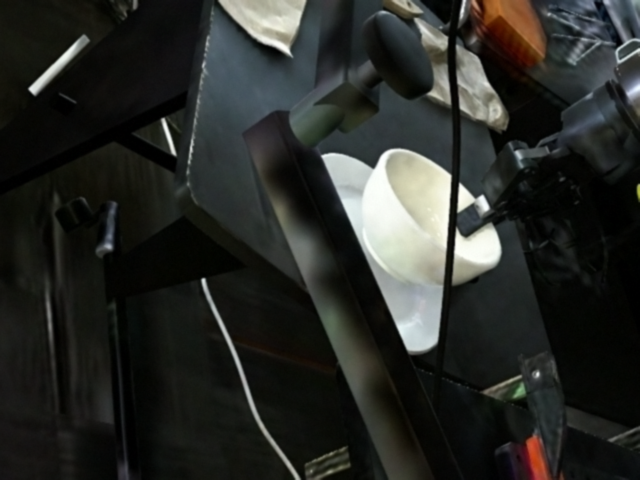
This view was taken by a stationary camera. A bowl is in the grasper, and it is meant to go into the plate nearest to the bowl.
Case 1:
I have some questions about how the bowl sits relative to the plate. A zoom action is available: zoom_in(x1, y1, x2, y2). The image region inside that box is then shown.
zoom_in(210, 90, 570, 450)
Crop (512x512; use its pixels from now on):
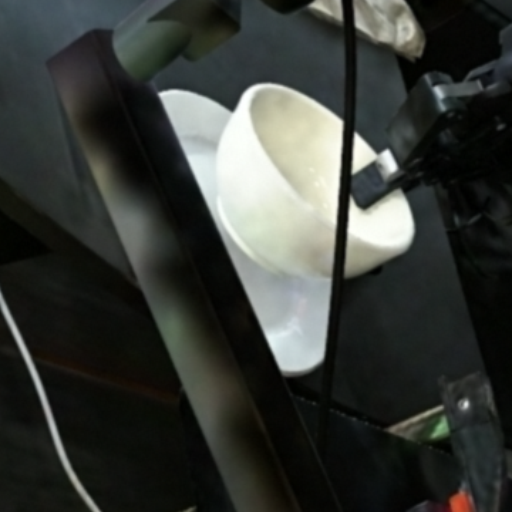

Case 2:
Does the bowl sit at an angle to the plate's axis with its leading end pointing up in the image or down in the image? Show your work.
Leading end at (263, 233)
50 mm back along its center line: (317, 179)
If it were straight, that would be at (328, 196)
The difference has a component of 20.4 px up in the image
At about 1.7 px/mm, that's 20.4 / 1.7 = 12.0 mm
Its back end leans asin(12.0 / 50) = 14° that way, so its leading end points down in the image
Final answer: down

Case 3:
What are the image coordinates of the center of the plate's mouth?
(241, 228)

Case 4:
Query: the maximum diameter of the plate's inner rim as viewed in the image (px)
297 px

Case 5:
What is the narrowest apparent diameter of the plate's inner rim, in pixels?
144 px

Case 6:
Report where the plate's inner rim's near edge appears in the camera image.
(172, 266)

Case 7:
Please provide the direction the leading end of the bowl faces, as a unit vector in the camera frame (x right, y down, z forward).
[-0.60, 0.64, 0.47]

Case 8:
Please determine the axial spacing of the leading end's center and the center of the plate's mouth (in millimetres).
10.1 mm

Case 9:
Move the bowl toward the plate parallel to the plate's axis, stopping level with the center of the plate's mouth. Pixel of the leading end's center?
(250, 240)
